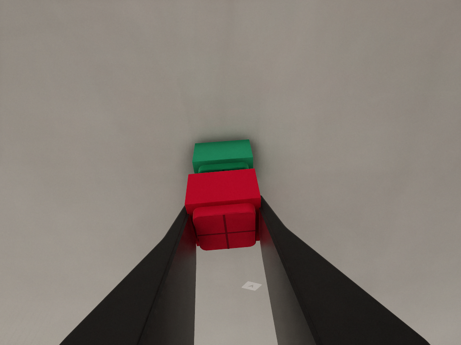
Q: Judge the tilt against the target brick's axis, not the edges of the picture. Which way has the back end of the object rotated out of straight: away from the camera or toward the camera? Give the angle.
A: Away from the camera, 4°
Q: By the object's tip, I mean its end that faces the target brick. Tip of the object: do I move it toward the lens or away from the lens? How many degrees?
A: Away from the lens, 4°
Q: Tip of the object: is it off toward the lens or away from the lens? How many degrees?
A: Toward the lens, 4°
